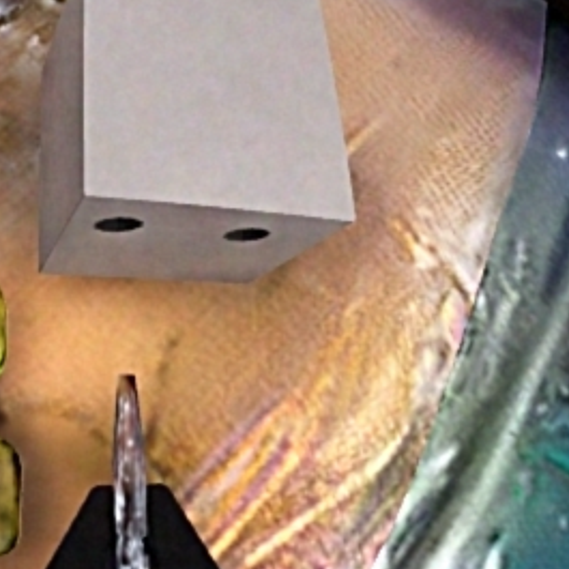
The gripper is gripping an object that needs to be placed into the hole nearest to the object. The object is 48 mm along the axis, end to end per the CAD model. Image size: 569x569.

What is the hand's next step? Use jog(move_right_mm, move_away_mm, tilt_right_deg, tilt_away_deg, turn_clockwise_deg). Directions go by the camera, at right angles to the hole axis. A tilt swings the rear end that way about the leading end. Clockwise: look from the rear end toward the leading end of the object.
jog(-0.5, -2.8, 0, -14, 0)

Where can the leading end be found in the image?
(126, 373)

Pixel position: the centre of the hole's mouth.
(118, 224)

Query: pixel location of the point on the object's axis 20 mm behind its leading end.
(130, 498)

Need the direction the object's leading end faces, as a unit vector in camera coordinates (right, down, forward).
[-0.03, -1.00, -0.04]

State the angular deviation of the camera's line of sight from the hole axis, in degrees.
70

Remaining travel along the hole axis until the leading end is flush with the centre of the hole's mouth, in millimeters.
23 mm

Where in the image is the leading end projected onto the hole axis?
(122, 371)

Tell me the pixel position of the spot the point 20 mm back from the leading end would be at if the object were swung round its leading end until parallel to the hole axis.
(130, 503)

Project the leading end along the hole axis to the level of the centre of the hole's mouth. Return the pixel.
(121, 230)
